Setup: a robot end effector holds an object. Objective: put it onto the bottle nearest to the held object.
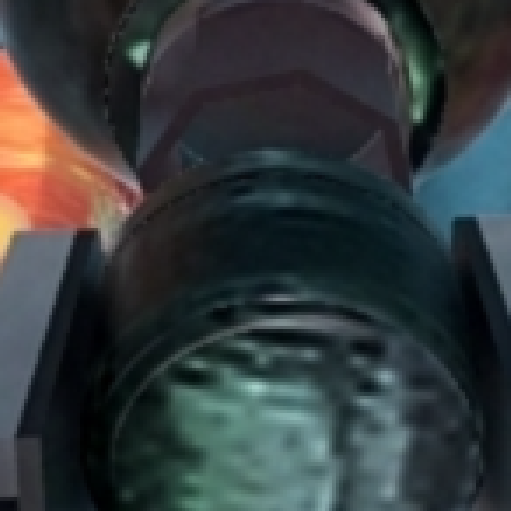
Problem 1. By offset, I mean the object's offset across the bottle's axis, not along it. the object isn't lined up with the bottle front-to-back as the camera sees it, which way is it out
back, away from the camera
